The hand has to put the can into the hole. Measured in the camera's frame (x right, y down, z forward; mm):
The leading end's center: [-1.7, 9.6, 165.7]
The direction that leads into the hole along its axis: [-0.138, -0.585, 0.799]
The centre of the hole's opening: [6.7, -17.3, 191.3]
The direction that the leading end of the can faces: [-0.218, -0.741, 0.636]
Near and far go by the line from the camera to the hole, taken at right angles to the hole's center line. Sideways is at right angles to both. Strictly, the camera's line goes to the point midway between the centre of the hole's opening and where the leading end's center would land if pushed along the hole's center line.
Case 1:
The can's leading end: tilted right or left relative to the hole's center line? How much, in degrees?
left, 2°
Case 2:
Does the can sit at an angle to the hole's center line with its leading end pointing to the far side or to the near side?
near side
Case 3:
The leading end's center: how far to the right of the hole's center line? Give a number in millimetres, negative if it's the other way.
-14.5
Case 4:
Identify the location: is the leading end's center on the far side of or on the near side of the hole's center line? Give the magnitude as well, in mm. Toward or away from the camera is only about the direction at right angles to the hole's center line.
far side, 3.5 mm
